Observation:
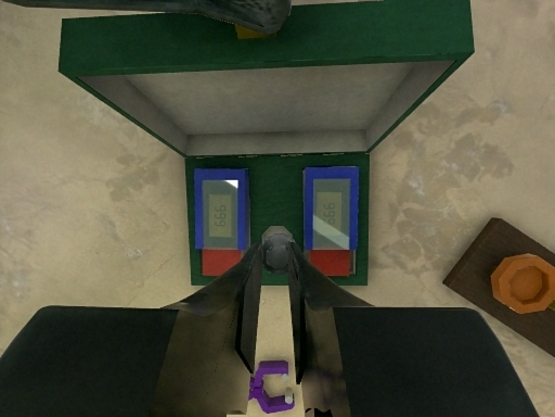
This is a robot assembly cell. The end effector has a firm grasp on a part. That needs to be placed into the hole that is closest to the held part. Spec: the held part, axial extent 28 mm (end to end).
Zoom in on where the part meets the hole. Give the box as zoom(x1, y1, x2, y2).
zoom(230, 190, 340, 300)
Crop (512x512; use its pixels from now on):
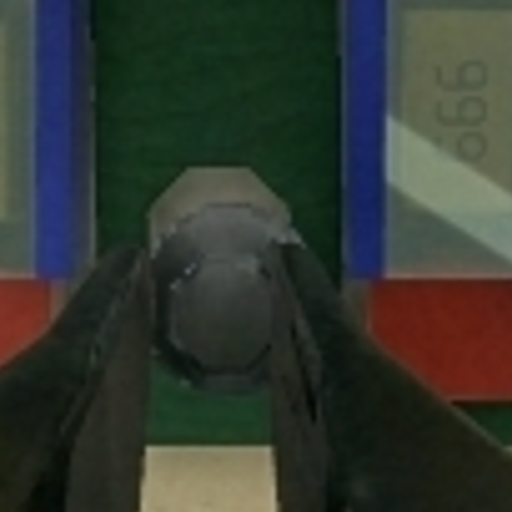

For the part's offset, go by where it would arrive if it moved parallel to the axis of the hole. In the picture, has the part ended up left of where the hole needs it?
No

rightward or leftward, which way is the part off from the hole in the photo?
rightward

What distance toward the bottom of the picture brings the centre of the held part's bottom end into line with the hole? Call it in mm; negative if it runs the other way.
7

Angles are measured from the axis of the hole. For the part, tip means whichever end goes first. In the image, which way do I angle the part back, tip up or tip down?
Tip up

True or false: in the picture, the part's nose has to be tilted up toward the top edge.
True
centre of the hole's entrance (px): (218, 238)
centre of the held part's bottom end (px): (230, 290)
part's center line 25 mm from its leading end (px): (225, 314)
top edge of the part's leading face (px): (231, 201)
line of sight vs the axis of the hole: 13°
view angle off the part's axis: 7°

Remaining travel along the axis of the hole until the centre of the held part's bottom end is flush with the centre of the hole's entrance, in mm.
Hard to tell when looking along the axis: probably 58 to 82 mm. A side view would settle it.
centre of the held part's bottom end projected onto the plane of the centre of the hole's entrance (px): (242, 207)
